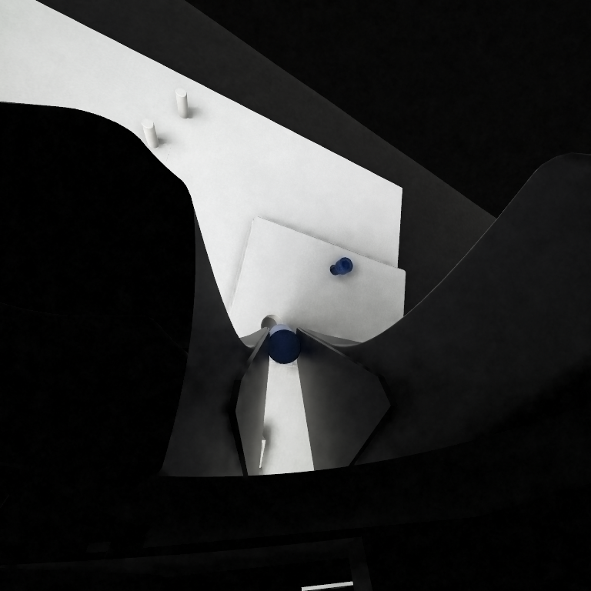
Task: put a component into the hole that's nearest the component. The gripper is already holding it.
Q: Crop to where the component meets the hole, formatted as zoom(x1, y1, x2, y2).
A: zoom(240, 280, 340, 380)
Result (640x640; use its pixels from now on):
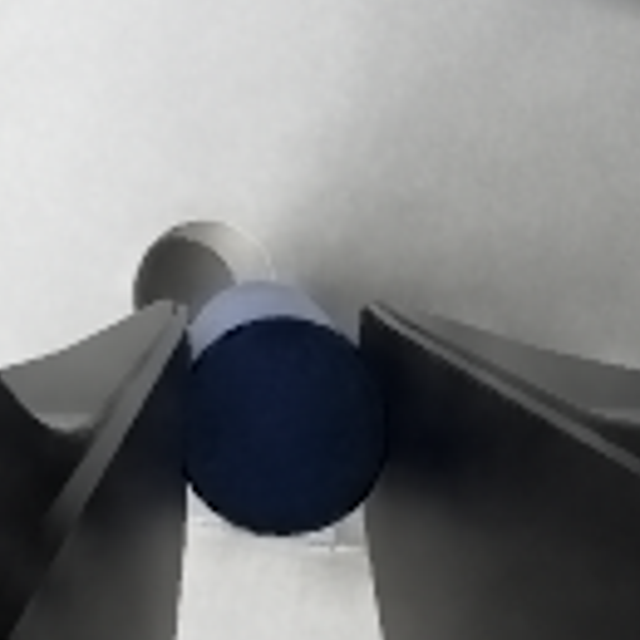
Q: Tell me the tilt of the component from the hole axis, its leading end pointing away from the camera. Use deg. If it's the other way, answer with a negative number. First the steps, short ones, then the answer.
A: Leading end at (262, 355)
30 mm back along its center line: (273, 392)
If it were straight, that would be at (364, 341)
The difference has a component of 94.4 px towards the camera
At about 11.11 px/mm, that's 94.4 / 11.11 = 8.5 mm
Its back end leans asin(8.5 / 30) = 16° that way, so its leading end points away from the camera
=> +16
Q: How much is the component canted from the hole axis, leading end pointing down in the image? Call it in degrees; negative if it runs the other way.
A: -5
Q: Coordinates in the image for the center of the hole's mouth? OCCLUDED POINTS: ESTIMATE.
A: (206, 295)
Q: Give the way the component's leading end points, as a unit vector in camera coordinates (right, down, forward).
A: [-0.09, 0.07, 0.99]
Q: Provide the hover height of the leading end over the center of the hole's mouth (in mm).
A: 12.6 mm
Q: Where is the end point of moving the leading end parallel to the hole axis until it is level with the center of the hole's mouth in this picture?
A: (230, 360)
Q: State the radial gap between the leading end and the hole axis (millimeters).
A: 7.8 mm
